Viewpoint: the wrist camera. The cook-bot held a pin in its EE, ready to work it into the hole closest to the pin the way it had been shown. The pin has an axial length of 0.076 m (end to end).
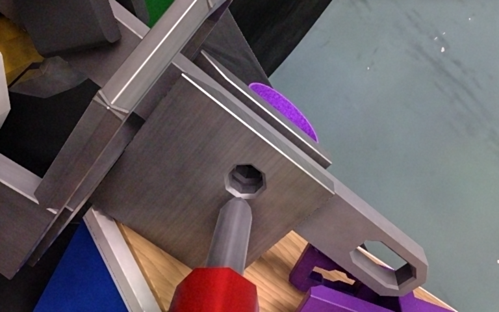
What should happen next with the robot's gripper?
Swing the pin's back end 2.2° away from the viewer, pivoting on its leading end. Move the pin 6.5 mm toward the viewer. Then guide it straight in.
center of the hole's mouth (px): (245, 181)
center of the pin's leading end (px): (238, 203)
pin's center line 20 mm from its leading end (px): (228, 252)
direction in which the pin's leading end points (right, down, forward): [0.10, -0.46, 0.88]
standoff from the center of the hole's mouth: 1.3 mm
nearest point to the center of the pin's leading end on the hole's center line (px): (244, 184)
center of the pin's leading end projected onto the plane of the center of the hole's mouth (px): (239, 200)
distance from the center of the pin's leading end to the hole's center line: 6.5 mm
